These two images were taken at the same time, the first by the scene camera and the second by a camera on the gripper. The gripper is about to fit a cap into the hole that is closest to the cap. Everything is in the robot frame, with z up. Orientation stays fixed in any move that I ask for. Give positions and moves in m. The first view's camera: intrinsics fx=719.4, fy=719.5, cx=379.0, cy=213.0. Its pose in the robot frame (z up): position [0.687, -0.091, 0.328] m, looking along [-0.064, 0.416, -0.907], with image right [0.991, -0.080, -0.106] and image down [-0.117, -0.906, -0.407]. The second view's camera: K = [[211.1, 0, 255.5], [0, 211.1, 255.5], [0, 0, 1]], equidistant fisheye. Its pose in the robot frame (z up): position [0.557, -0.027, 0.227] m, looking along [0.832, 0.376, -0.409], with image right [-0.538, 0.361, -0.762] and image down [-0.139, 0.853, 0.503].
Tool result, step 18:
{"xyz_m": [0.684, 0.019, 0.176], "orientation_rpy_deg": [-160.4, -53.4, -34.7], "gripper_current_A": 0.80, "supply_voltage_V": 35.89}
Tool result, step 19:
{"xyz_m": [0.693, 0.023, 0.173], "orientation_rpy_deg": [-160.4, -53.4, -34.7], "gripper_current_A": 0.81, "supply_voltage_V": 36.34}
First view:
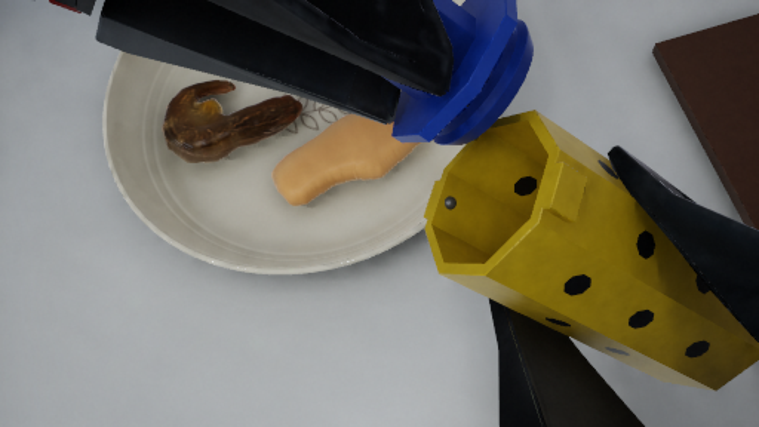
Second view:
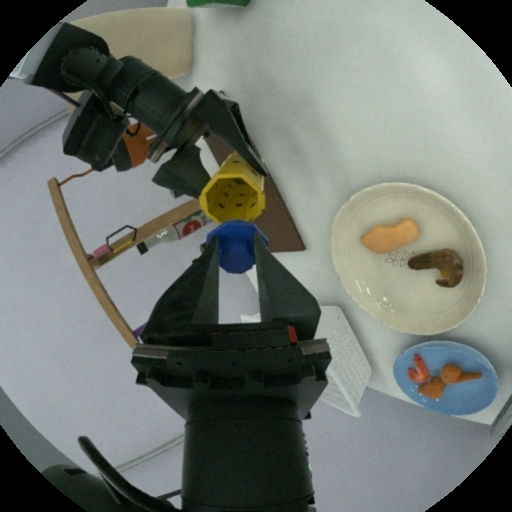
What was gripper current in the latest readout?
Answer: 0.81 A
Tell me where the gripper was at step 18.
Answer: [0.684, 0.019, 0.176]
